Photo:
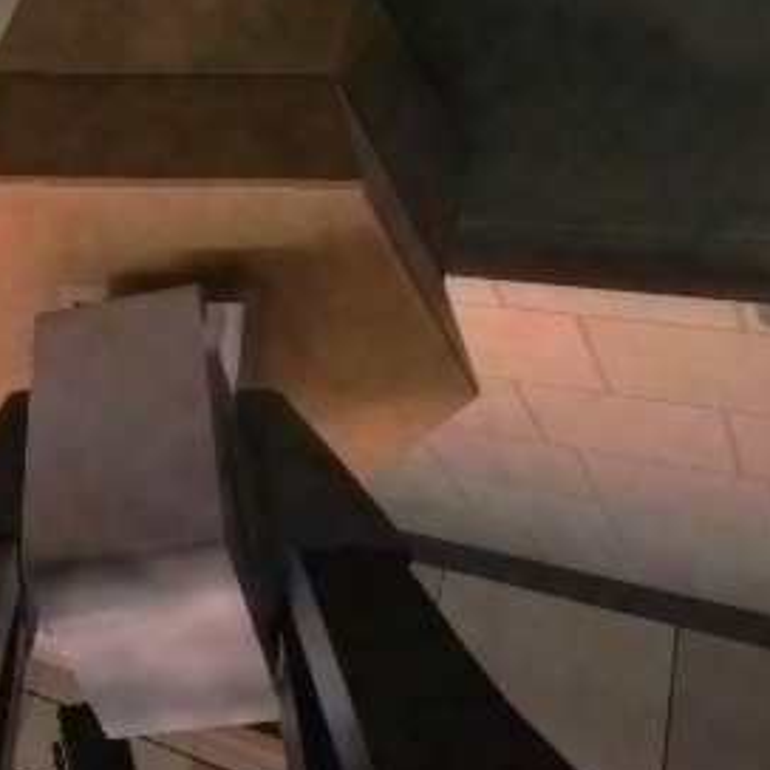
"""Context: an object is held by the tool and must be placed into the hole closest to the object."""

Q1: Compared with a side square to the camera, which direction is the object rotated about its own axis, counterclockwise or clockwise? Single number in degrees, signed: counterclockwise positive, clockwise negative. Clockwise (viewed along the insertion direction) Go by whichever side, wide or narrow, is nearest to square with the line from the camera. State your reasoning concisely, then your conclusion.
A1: Across its leading end, its midline runs from (73, 400) to (226, 374)
Square to the camera, that would run from (71, 389) to (227, 384)
So it's rolled about 11° counterclockwise
=> 11
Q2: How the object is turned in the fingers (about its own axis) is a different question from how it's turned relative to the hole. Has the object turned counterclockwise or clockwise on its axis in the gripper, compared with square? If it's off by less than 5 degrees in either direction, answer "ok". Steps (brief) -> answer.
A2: Across its leading end, its midline runs from (73, 400) to (226, 374)
Square in the fingers, that would run from (70, 386) to (227, 387)
So it's rolled about 15° counterclockwise
=> Counterclockwise
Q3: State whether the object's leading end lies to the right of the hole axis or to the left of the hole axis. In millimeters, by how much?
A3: 0.2 mm left
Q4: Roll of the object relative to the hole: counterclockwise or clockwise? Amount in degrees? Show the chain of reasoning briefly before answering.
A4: Across its leading end, its midline runs from (73, 400) to (226, 374)
Matched to the hole, that would run from (70, 385) to (227, 388)
So it's rolled about 16° counterclockwise
=> 16 degrees counterclockwise
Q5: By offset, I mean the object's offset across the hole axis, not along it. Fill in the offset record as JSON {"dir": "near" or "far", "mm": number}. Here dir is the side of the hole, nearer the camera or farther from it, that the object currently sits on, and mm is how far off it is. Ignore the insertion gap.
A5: {"dir": "near", "mm": 8.4}
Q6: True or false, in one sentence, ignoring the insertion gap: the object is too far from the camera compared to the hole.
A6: False, it is not too far from the camera.
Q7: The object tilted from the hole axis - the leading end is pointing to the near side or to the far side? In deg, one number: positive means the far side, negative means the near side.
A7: 3
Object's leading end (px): (149, 387)
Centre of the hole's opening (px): (151, 393)
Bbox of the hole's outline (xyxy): [67, 301, 248, 472]
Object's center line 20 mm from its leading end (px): (155, 518)
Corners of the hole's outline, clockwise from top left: (69, 301), (248, 303), (221, 472), (67, 470)
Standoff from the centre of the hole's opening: 5.3 mm
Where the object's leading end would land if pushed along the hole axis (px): (147, 355)
